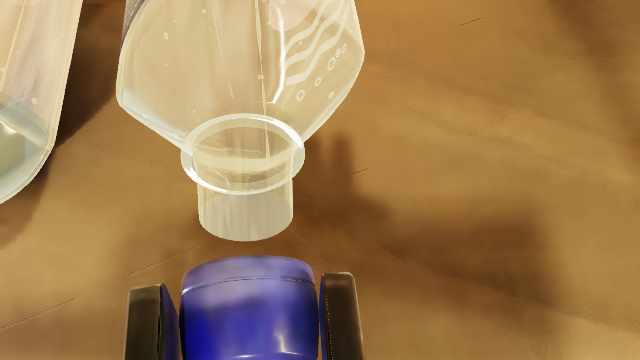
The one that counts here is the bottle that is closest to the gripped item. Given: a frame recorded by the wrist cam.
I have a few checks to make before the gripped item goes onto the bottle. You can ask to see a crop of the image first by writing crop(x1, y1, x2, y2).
crop(10, 50, 320, 360)
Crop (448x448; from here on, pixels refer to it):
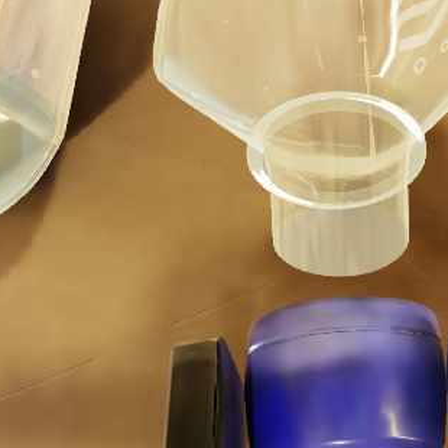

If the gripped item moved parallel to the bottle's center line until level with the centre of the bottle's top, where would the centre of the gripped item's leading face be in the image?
(340, 247)

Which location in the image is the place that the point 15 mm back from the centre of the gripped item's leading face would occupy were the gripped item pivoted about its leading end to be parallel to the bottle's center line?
(347, 411)

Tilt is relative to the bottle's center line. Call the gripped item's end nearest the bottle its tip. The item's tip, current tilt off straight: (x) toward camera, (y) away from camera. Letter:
x

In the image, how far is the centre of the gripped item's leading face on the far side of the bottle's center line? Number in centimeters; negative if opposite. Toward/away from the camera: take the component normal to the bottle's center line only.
+0.18

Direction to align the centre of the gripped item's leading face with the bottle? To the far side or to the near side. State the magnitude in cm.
Near side, 0.18 cm

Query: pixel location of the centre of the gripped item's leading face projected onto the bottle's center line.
(345, 316)

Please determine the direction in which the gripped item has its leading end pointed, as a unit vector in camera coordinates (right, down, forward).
[-0.09, -0.92, 0.39]

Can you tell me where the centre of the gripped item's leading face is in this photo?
(343, 322)

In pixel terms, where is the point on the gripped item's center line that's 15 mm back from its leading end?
(348, 417)

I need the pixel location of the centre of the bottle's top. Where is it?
(342, 241)
